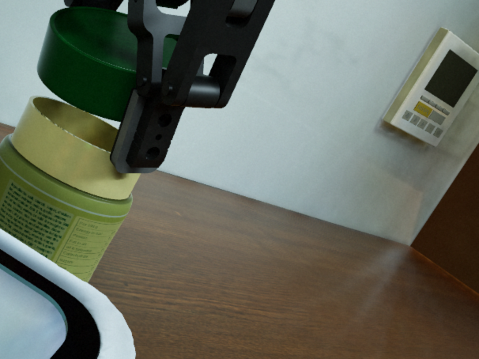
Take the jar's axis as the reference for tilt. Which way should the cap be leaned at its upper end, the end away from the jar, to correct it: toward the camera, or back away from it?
Back away from it
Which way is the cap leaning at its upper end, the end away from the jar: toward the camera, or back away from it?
Toward the camera
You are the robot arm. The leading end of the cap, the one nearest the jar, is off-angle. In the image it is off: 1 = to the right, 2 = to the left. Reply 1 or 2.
1
